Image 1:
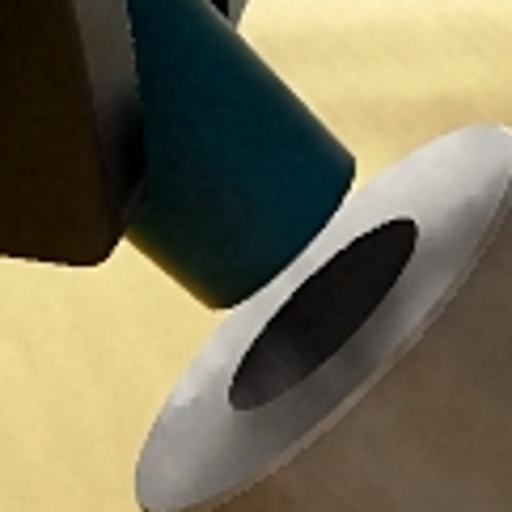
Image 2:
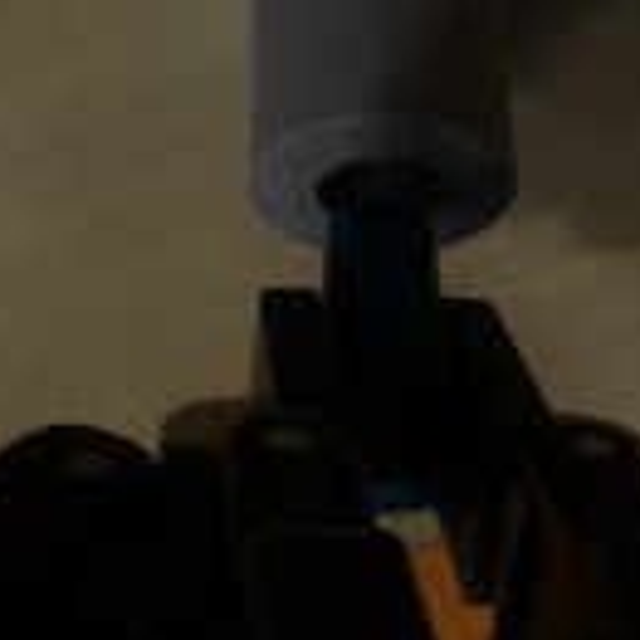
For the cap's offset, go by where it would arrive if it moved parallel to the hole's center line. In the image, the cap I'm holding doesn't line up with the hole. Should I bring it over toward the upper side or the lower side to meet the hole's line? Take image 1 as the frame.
lower
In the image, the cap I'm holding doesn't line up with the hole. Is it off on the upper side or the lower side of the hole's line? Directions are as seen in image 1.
upper
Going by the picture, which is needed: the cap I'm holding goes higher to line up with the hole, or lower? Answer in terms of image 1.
lower
